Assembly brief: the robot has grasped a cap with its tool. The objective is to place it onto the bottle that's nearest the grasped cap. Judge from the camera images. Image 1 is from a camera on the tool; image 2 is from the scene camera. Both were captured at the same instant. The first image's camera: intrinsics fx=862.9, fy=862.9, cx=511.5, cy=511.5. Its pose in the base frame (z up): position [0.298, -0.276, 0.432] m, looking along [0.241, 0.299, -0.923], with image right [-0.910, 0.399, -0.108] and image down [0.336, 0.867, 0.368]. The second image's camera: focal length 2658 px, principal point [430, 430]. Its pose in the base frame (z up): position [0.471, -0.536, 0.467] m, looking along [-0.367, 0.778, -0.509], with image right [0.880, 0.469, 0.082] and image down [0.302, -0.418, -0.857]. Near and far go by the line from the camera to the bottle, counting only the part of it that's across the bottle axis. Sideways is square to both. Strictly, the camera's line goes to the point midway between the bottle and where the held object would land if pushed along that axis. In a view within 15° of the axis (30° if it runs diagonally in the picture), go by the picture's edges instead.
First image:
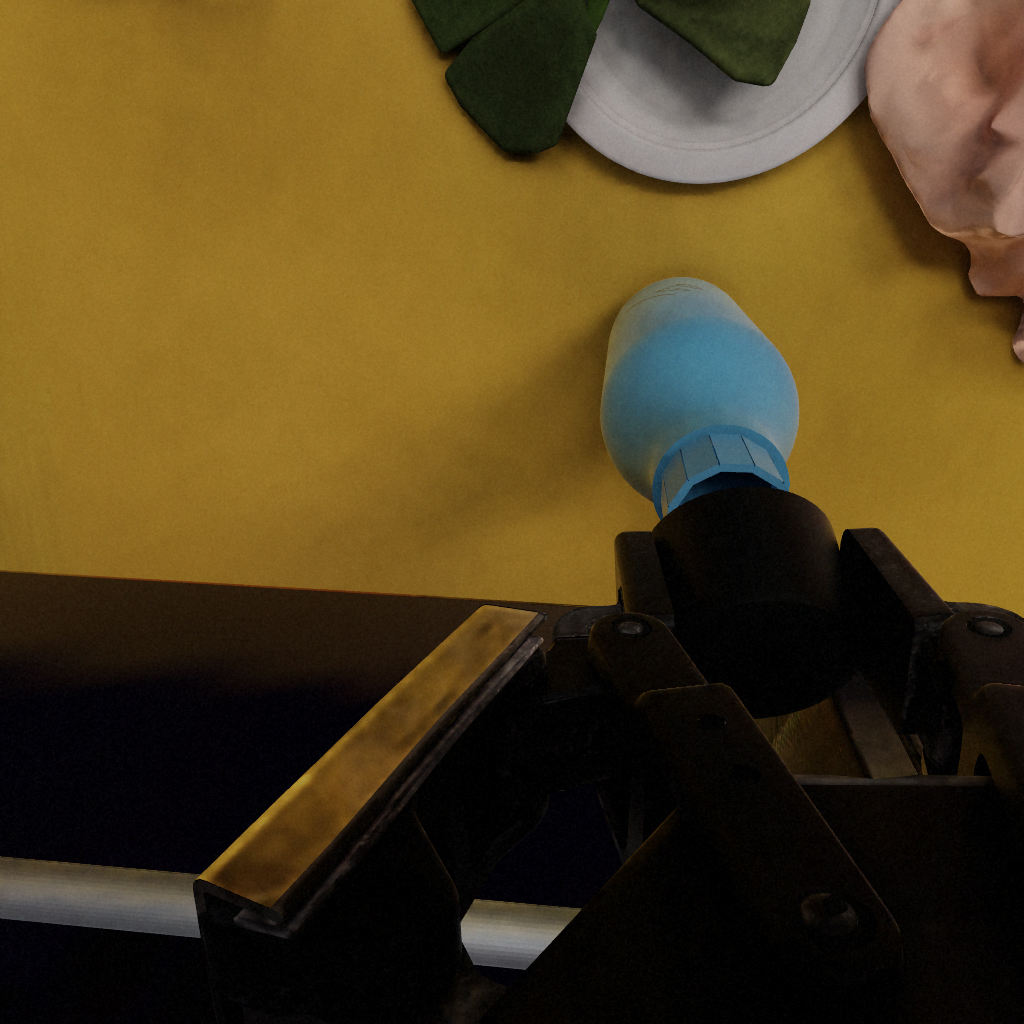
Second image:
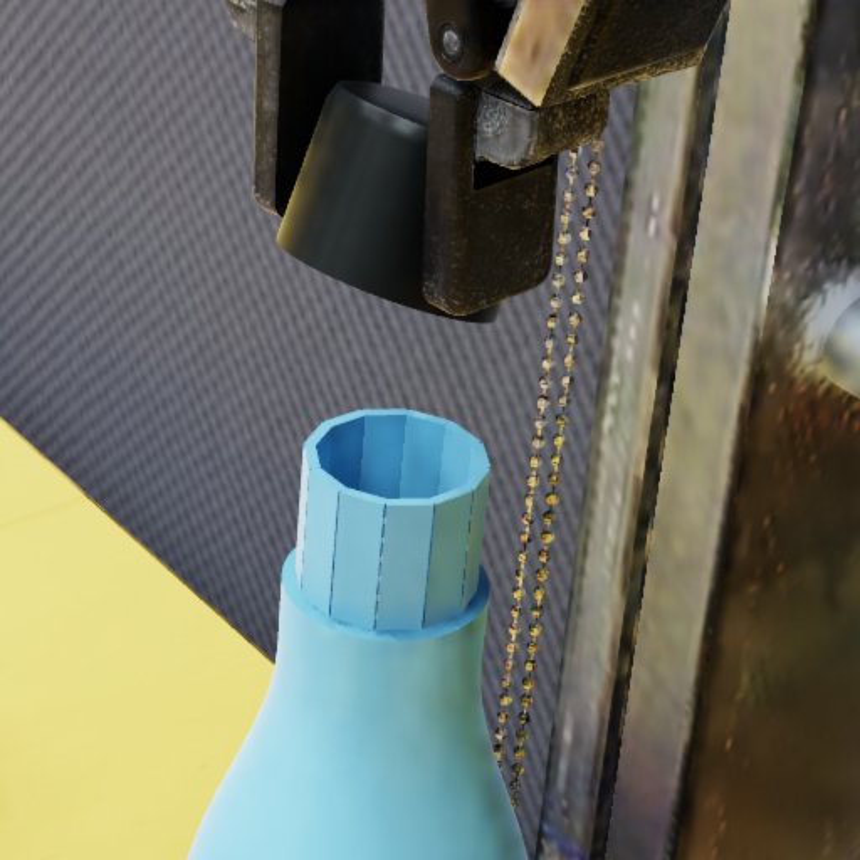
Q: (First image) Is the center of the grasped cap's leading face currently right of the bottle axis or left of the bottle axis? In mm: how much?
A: left, 0.8 mm
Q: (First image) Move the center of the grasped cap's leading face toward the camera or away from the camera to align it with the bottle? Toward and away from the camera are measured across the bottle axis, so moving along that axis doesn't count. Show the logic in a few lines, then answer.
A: The first image: leading end at [737, 554], bottle at [731, 524]
The second image: leading end at [386, 279], bottle at [397, 455]
Let g be the gap along the axis, d the offset away from the first image's camera, and s the offset to the right in the first image
s ≈ -0.8 mm
In the first image it looks 5.9 mm out along the axis: 0.4 g + 0.92 d = 5.9
In the second image it looks 27.9 mm out along the axis: 0.86 g + 0.46 d + 0.25 s = 27.9
Solving: g = 38.1 mm, d = -10.2 mm
Answer: away
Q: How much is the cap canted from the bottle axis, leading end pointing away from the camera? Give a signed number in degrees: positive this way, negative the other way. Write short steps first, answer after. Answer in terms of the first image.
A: Leading end at [737, 554]
20 mm back along its center line: [752, 634]
If it were straight, that would be at [751, 600]
The difference has a component of 37.8 px away from the camera
At about 4.9 px/mm, that's 37.8 / 4.9 = 7.7 mm
Its back end leans asin(7.7 / 20) = 23° that way, so its leading end points toward the camera
Answer: -23
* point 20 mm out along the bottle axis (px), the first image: [742, 559]
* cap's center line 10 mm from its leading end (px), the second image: [408, 220]
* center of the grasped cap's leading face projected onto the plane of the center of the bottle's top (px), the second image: [369, 482]
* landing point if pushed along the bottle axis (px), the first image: [715, 488]
